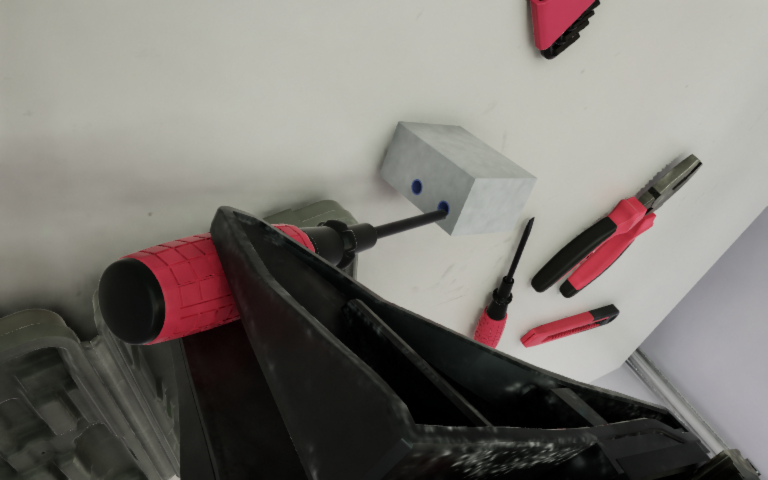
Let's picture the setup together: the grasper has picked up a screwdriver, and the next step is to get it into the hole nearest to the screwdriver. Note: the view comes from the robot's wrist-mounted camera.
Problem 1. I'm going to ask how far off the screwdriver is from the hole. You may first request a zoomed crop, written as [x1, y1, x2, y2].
[380, 130, 490, 240]
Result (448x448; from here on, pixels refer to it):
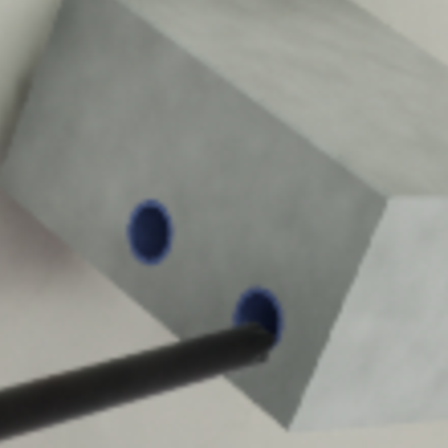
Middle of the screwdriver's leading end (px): (270, 339)
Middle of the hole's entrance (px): (258, 321)
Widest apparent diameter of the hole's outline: 55 px
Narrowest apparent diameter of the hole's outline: 40 px
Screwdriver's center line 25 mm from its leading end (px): (165, 368)
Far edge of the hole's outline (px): (238, 322)
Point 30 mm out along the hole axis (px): (48, 330)
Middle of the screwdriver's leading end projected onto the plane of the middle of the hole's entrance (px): (297, 337)
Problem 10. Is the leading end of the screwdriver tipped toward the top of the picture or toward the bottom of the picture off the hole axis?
Up
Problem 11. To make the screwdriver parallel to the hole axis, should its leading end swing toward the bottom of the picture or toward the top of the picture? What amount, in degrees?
5 degrees down
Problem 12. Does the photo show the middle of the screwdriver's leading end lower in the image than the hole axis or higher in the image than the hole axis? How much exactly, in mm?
2 mm lower
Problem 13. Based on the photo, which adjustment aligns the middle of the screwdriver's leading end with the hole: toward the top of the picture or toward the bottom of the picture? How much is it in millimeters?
2 mm up
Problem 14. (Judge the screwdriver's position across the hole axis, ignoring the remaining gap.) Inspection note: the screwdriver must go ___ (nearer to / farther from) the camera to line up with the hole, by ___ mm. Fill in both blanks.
Farther from, 6 mm
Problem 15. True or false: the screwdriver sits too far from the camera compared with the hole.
False
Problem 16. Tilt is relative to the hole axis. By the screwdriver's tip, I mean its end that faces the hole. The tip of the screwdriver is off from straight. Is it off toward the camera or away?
away
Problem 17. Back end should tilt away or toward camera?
away
